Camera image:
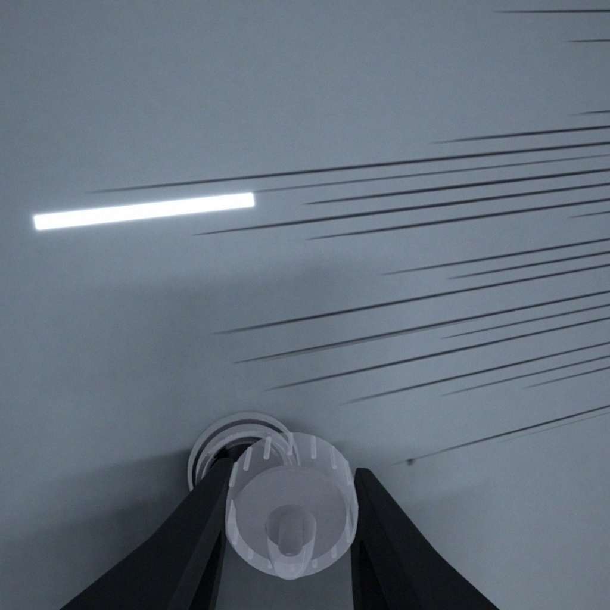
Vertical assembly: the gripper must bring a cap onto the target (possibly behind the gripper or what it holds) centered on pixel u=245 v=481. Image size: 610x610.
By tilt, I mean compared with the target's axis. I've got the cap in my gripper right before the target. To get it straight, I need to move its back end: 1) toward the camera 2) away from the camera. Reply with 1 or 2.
1
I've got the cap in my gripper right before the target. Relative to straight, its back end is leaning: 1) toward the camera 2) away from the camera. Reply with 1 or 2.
2
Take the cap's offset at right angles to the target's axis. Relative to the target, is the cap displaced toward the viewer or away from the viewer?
Away from the viewer
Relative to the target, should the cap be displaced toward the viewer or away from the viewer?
Toward the viewer
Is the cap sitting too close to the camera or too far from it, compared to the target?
Too far
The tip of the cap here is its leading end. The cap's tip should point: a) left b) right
a
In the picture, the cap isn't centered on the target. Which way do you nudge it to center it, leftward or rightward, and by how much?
Leftward, 10 mm
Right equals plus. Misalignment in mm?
10 mm
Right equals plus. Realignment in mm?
-10 mm
